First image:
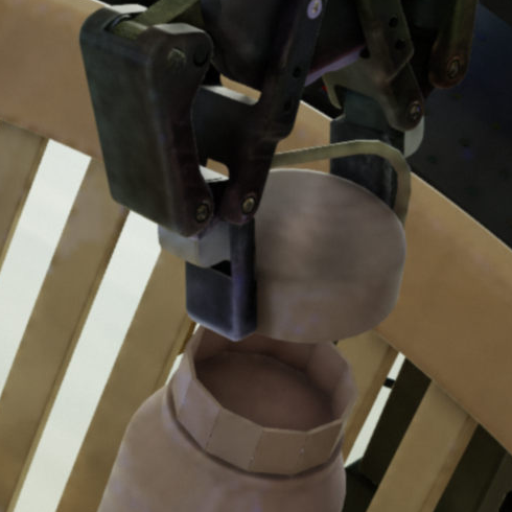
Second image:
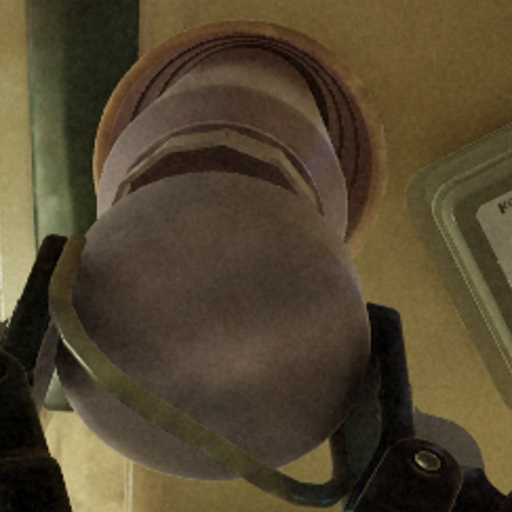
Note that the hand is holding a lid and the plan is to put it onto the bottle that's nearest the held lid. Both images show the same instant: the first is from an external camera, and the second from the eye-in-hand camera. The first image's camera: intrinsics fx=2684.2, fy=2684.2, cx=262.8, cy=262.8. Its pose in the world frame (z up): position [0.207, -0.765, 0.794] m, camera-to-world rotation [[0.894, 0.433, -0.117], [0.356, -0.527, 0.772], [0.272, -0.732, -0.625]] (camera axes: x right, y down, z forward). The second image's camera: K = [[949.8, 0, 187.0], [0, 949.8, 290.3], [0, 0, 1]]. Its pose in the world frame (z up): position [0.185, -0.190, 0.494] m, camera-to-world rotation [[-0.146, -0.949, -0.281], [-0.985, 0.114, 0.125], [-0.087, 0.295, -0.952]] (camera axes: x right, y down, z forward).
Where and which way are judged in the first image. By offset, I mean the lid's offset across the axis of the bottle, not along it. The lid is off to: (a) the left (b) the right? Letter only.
a

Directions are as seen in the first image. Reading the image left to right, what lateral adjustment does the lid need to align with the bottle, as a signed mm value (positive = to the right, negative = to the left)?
+3.2 mm

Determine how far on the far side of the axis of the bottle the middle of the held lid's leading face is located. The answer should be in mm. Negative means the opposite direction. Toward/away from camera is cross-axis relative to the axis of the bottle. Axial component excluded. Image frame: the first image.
-1.8

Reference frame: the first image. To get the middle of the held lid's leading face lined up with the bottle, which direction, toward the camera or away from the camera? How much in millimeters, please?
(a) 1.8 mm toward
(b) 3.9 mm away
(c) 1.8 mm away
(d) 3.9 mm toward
c

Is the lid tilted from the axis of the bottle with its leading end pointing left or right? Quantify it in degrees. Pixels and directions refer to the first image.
Right, 10 degrees

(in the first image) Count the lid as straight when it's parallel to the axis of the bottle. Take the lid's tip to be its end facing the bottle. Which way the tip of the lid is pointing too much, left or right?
It points too much to the right.

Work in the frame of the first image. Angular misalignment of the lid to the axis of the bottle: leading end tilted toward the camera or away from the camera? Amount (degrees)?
Toward, 1 degree

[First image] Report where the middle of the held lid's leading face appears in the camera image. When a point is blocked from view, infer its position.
[296, 278]

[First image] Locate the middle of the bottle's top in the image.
[272, 370]

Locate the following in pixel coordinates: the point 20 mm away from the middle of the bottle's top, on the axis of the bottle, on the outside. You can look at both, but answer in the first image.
[291, 321]

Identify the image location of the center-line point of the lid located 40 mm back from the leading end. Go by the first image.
[313, 164]

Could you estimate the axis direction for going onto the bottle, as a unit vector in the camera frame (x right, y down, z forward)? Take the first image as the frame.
[-0.27, 0.73, 0.62]

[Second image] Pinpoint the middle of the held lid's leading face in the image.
[212, 310]

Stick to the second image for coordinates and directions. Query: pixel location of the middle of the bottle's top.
[211, 250]

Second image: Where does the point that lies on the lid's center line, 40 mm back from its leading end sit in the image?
[204, 426]

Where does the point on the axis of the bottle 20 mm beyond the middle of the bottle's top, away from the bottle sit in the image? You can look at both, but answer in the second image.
[205, 274]

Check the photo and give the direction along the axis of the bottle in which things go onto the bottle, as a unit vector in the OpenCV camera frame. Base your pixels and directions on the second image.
[0.09, -0.30, 0.95]

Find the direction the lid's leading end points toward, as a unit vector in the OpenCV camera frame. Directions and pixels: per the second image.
[0.06, -0.45, 0.89]

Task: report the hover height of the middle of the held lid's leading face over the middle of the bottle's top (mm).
36.9 mm

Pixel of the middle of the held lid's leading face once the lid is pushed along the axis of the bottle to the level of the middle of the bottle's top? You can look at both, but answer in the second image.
[222, 261]

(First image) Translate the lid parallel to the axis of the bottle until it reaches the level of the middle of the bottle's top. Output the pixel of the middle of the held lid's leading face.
[261, 369]
